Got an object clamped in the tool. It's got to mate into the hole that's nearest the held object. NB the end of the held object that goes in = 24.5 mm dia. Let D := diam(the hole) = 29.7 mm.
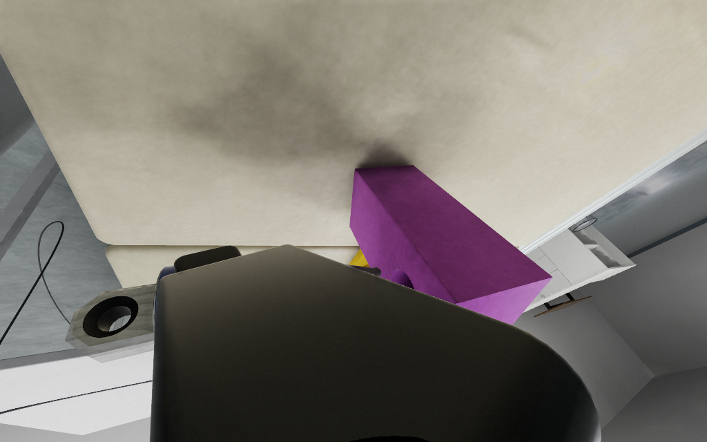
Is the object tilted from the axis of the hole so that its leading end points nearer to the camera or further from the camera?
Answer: further
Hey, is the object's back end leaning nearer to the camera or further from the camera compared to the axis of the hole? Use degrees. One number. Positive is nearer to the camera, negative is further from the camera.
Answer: 9
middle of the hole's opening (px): [403, 295]
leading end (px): [380, 271]
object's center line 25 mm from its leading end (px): [339, 279]
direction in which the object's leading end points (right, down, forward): [0.90, -0.07, 0.44]
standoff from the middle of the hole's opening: 11 mm
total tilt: 9°
